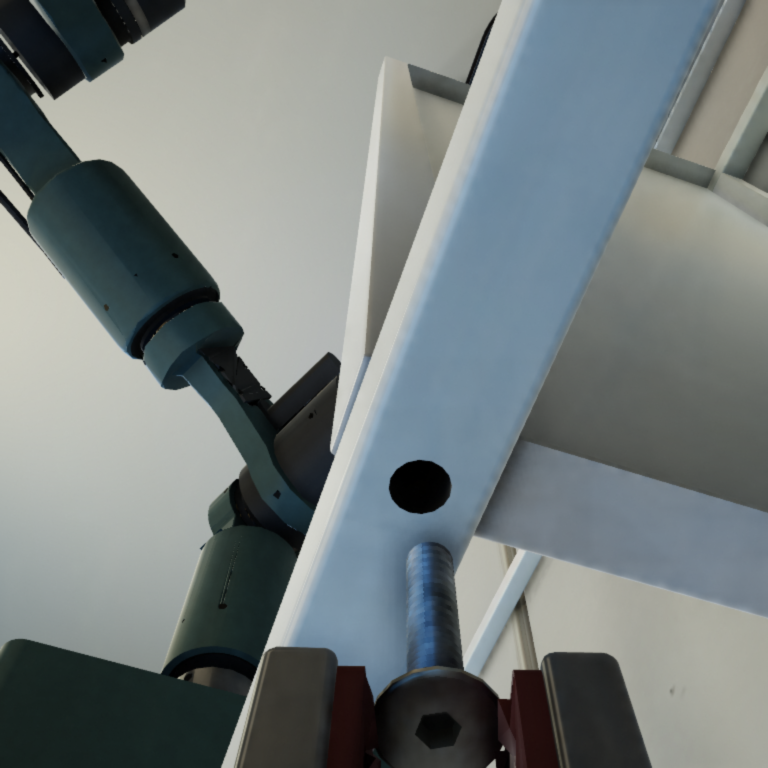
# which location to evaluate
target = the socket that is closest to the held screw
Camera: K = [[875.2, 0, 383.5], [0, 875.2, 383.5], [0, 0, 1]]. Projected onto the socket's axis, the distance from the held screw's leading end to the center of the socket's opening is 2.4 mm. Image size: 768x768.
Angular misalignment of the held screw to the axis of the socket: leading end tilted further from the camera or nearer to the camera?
Further
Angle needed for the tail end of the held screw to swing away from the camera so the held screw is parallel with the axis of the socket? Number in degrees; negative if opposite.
7
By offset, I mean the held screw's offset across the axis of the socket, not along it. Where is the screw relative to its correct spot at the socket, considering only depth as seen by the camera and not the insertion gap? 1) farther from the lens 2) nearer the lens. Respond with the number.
1
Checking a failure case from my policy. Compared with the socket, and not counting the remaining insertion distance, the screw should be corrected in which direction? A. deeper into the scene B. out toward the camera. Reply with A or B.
B
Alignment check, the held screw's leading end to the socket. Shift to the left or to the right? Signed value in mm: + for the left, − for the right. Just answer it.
0.4
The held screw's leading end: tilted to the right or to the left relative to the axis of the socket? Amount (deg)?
Right, 1°
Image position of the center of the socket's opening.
(420, 487)
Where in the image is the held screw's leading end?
(429, 559)
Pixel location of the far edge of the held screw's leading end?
(430, 580)
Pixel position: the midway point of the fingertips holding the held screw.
(437, 742)
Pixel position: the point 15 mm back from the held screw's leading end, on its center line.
(433, 645)
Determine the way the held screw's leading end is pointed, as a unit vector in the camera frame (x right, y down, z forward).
[0.02, -0.31, 0.95]
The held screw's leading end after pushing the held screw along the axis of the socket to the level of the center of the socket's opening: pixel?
(428, 546)
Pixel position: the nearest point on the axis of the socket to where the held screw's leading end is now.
(421, 499)
